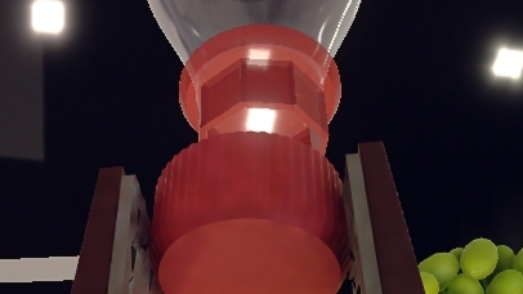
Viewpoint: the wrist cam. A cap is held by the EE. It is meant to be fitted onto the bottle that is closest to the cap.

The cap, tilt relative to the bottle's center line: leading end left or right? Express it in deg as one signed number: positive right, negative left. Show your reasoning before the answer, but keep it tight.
Leading end at [249, 199]
10 mm back along its center line: [249, 247]
If it were straight, that would be at [250, 247]
The difference has a component of 1.3 px left
At about 6.52 px/mm, that's 1.3 / 6.52 = 0.2 mm
Its back end leans asin(0.2 / 10) = 1° that way, so its leading end points right
Answer: 1
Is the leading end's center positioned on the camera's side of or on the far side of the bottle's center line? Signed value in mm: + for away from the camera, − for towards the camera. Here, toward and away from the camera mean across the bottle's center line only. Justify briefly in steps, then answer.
Leading end at [249, 199], bottle at [261, 151]
Gap along the axis ≈ 19.4 mm
Pushed straight on, it lands at [247, 119]
Its miss has a component of 31.9 px towards the camera
Scale that way ≈ 4.07 px/mm
Offset = 31.9 / 4.07 = 7.8 mm
Answer: -7.8
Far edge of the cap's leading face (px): [251, 258]
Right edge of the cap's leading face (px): [344, 198]
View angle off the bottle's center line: 44°
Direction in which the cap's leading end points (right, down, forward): [0.04, -0.70, 0.71]
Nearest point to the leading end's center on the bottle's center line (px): [265, 231]
